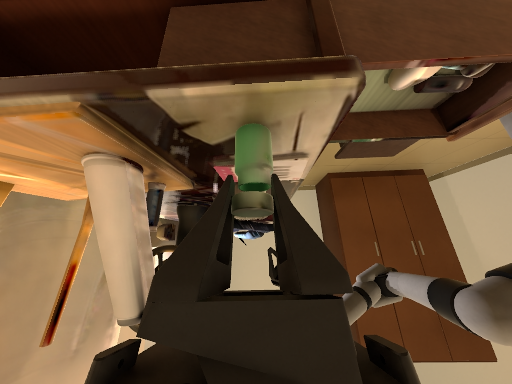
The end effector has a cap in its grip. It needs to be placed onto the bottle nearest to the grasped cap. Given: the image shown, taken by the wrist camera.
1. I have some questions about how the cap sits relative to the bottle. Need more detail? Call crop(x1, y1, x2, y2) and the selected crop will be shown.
crop(200, 150, 300, 250)
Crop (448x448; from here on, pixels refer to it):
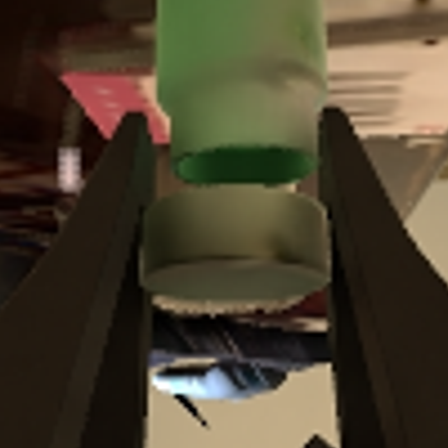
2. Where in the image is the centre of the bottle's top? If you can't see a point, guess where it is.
x=244, y=169
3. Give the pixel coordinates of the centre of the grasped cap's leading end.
x=235, y=217
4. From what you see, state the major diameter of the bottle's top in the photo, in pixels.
150 px
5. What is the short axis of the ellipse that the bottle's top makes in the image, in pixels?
48 px
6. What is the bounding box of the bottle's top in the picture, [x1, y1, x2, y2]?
[169, 142, 318, 191]
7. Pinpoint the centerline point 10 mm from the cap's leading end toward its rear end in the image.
x=235, y=278
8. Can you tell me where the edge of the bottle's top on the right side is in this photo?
x=319, y=168
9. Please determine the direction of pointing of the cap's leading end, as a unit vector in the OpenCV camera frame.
[-0.01, -0.93, 0.37]
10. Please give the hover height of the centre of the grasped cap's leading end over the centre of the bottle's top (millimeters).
8.6 mm
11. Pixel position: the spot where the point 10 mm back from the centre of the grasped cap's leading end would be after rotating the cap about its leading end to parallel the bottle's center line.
x=236, y=279
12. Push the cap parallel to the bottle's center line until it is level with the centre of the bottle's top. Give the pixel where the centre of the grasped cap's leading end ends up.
x=234, y=167
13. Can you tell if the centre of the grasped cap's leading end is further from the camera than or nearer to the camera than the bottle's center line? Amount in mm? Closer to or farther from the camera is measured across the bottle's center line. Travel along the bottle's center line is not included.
Unclear from this view: somewhere between 4.0 mm nearer and 6.0 mm further. A closer look or another angle would help.
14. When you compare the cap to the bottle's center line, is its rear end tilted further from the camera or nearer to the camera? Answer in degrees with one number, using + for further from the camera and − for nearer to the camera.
-5
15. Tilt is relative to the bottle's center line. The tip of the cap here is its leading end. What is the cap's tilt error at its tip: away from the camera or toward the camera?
The tip is off by 5° away from the camera.
